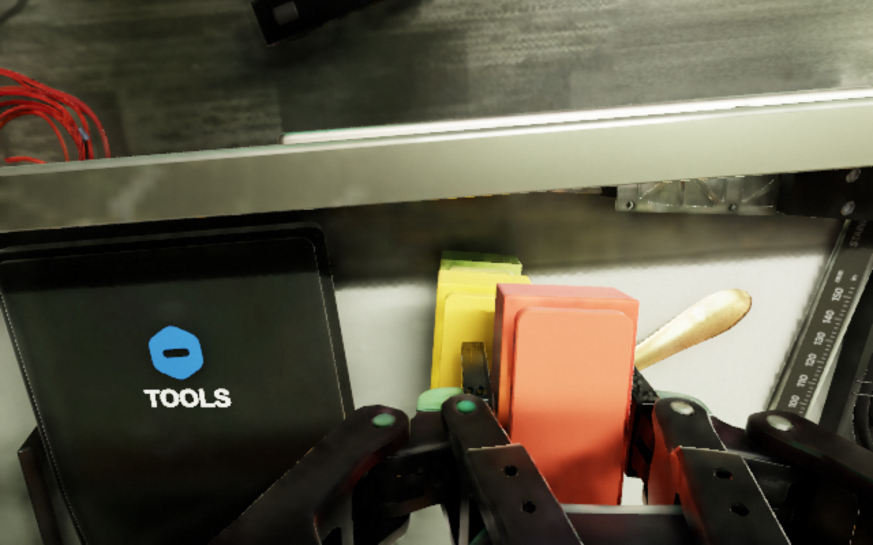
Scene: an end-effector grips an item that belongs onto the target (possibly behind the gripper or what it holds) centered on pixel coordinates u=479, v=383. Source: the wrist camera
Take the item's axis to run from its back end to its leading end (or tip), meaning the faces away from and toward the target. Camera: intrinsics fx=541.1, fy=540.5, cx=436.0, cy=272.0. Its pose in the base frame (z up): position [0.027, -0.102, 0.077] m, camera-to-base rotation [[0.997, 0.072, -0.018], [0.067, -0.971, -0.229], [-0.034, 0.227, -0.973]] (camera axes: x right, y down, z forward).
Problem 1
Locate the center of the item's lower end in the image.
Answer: [547, 397]
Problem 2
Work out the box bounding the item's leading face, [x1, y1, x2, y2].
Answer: [484, 282, 614, 506]
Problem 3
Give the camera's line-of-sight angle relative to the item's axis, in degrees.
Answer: 23
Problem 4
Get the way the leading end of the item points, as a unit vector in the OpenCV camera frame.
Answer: [0.01, -0.14, 0.99]
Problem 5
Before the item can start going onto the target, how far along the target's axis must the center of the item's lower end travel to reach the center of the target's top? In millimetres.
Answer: 25.1 mm
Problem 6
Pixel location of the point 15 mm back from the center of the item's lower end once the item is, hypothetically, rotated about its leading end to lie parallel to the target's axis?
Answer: [557, 424]
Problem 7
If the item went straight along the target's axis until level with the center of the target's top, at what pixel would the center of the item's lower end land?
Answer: [534, 362]
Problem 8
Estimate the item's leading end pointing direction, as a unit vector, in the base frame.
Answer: [-0.01, -0.09, -1.00]
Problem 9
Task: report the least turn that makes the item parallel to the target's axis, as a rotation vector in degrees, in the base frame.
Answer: [5, -1, 0]
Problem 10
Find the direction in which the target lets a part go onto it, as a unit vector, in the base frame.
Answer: [0.00, 0.00, -1.00]
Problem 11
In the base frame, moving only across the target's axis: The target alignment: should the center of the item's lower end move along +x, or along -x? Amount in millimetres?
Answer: 17.1 mm -x
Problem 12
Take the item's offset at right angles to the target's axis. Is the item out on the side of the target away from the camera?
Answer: No
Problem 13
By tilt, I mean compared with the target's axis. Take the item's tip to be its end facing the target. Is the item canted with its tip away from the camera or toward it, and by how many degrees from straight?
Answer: Tip away from the camera, 5°
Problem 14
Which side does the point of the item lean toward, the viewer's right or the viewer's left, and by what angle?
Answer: The viewer's left, 2°
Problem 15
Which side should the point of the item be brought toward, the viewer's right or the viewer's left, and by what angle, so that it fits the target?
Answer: The viewer's right, 2°
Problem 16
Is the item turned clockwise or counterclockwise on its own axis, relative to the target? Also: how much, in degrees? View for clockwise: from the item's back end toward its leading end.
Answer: 2° counterclockwise
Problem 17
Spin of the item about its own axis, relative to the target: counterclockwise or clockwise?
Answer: counterclockwise
